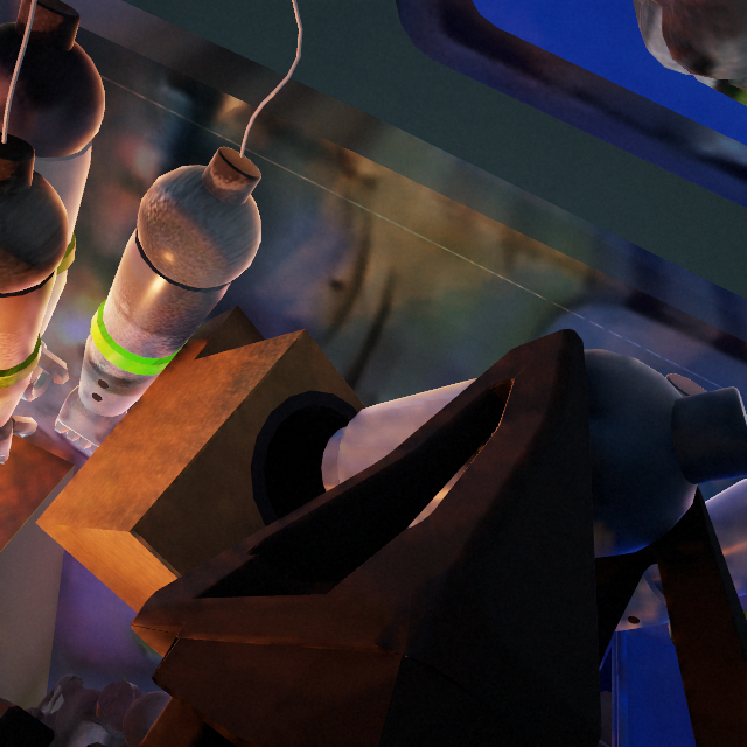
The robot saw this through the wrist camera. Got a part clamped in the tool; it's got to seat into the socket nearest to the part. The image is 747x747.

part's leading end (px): [355, 470]
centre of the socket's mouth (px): [319, 471]
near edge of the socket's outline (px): [263, 473]
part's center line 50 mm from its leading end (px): [532, 456]
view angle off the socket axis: 38 degrees
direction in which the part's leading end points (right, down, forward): [-0.70, 0.15, 0.69]
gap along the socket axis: 14 mm
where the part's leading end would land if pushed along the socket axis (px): [318, 471]
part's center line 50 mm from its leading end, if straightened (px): [527, 464]
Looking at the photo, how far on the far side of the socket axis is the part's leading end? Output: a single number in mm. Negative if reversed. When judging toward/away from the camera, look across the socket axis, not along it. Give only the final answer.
0
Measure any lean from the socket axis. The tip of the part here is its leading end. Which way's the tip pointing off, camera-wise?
Toward the camera.
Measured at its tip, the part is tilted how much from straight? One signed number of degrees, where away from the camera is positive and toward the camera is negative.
-2°
